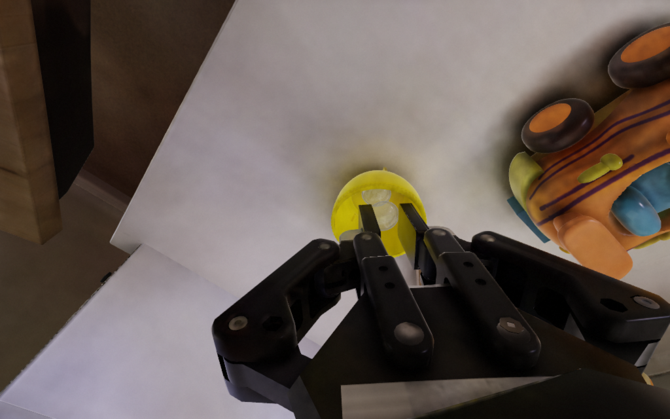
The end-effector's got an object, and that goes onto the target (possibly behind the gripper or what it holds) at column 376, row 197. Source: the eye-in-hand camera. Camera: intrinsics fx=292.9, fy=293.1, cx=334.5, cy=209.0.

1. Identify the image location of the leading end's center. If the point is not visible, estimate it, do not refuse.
[382, 213]
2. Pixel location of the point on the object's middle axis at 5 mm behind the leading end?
[383, 218]
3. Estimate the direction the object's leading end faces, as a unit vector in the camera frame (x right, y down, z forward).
[-0.04, -0.56, 0.83]
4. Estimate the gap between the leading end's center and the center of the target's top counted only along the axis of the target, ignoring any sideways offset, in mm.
23.7
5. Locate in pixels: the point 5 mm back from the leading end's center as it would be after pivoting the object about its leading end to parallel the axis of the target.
[382, 218]
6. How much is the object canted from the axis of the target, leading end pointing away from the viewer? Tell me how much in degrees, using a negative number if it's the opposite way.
1
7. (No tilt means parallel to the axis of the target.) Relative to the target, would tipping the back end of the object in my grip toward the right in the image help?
No
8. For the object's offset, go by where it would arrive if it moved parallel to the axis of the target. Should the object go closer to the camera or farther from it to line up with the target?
Farther
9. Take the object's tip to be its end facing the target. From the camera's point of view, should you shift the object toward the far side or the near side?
The far side
